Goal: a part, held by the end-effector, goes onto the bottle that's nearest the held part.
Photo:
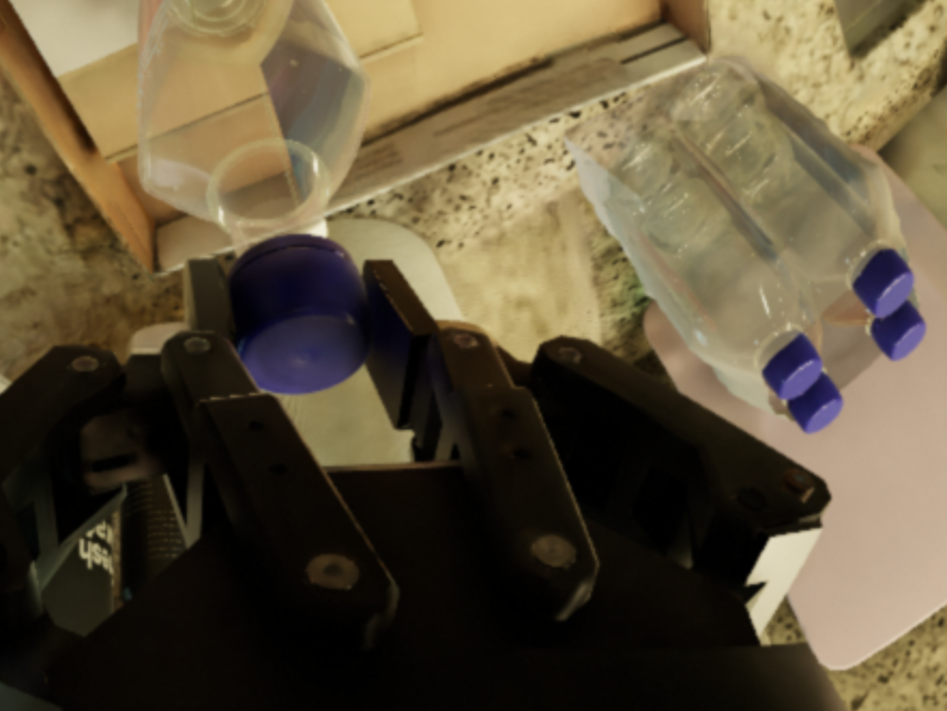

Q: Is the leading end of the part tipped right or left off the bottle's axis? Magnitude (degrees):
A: Right, 2°
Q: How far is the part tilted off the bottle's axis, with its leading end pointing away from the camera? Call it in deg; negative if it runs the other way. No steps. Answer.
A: -4
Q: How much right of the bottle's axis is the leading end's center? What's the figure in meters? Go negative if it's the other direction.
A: +0.0001
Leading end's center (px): (291, 281)
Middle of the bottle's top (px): (280, 238)
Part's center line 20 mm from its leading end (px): (303, 350)
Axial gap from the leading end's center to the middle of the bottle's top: 0.0154 m
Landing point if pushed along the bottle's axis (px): (280, 238)
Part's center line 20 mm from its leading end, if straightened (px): (306, 345)
